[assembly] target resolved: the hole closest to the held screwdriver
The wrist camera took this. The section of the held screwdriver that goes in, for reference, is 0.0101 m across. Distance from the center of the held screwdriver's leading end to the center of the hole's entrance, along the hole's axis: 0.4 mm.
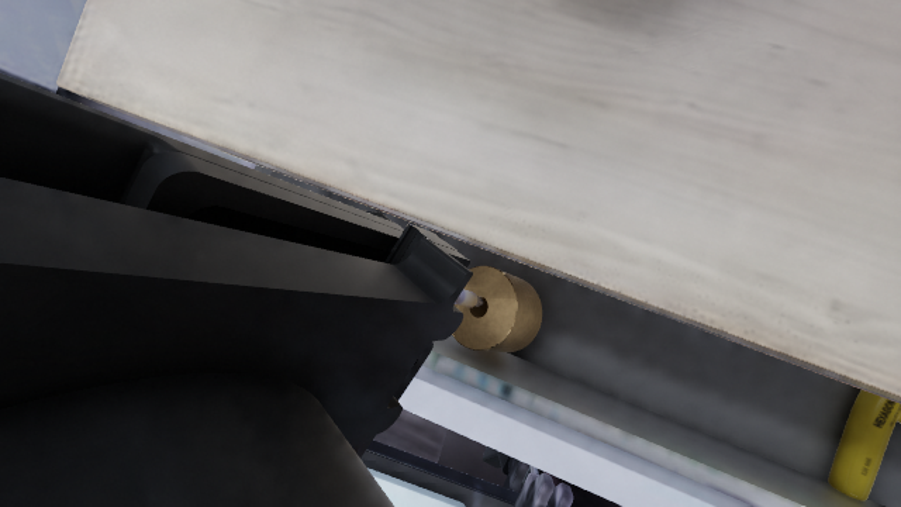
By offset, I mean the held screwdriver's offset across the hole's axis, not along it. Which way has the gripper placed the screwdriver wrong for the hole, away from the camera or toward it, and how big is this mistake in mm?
Toward the camera, 2.1 mm.
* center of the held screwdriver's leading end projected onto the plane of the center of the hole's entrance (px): [482, 302]
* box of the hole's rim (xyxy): [469, 296, 488, 317]
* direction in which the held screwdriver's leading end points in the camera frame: [0.58, 0.24, 0.78]

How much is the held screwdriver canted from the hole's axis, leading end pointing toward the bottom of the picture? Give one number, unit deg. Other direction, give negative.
0.2
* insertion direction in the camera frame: [0.59, 0.24, 0.77]
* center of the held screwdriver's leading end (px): [482, 302]
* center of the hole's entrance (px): [478, 306]
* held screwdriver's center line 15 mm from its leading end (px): [469, 299]
